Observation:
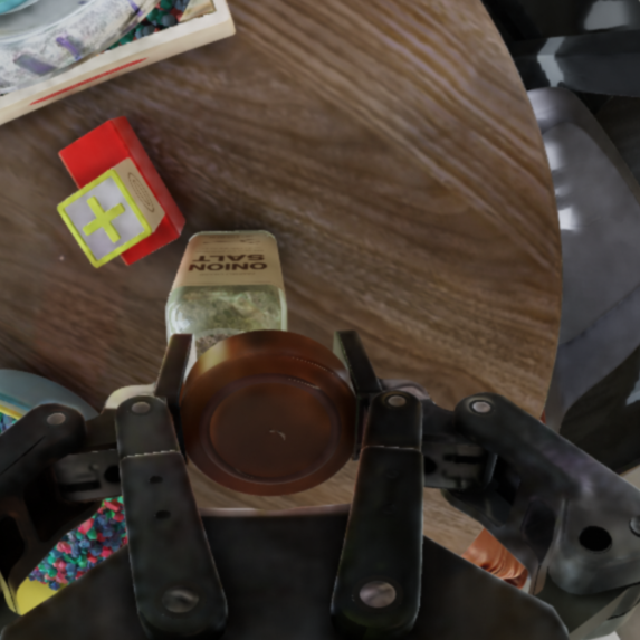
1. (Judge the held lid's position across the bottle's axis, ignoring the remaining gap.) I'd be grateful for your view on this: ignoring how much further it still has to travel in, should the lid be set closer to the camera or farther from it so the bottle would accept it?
farther
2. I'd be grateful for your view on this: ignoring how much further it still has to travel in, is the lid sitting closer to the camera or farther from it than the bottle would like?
closer
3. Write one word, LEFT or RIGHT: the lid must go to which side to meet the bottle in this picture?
LEFT
